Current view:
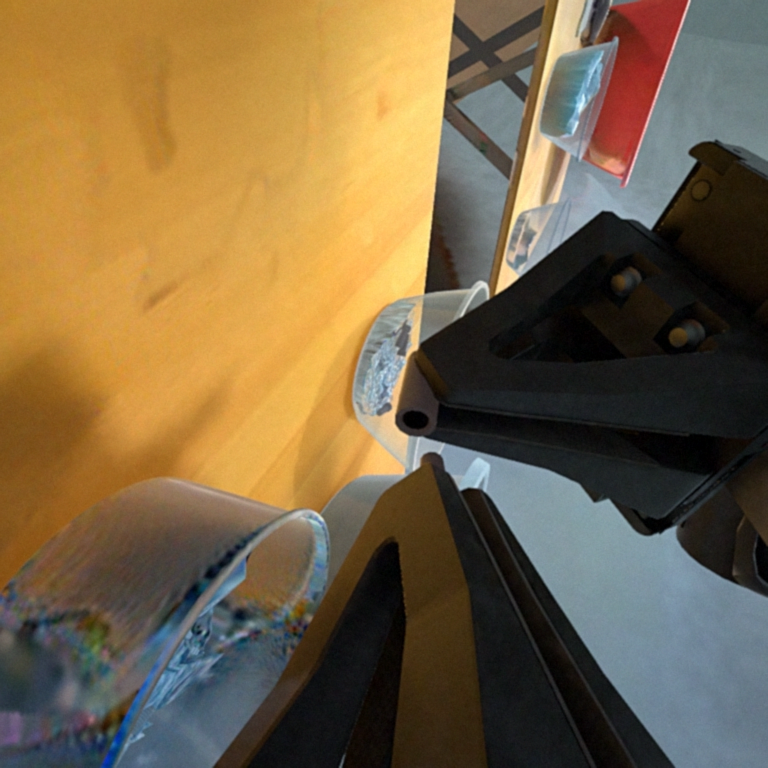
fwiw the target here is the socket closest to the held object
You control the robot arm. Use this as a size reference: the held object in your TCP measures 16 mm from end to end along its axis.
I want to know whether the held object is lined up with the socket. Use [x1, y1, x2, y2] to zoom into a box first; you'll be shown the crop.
[380, 380, 480, 480]
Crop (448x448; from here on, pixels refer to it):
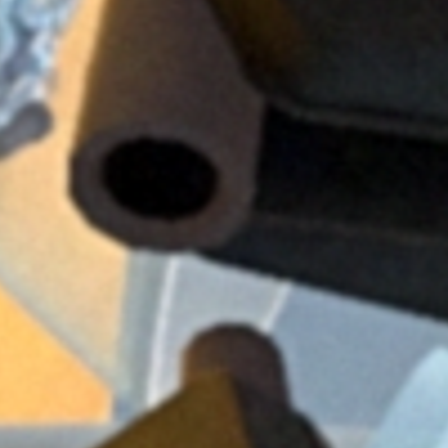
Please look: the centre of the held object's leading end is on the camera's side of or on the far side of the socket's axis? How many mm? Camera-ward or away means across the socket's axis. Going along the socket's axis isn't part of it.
2.8 mm to the far side
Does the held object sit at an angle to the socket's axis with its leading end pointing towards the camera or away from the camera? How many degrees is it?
11° away
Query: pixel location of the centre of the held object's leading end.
[231, 364]
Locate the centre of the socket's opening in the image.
[158, 188]
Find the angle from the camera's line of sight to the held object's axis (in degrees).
36
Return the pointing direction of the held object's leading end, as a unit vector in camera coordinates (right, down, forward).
[0.03, -0.47, 0.88]
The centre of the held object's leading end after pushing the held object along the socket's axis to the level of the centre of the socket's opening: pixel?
[247, 249]
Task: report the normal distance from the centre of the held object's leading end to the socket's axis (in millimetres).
5.3
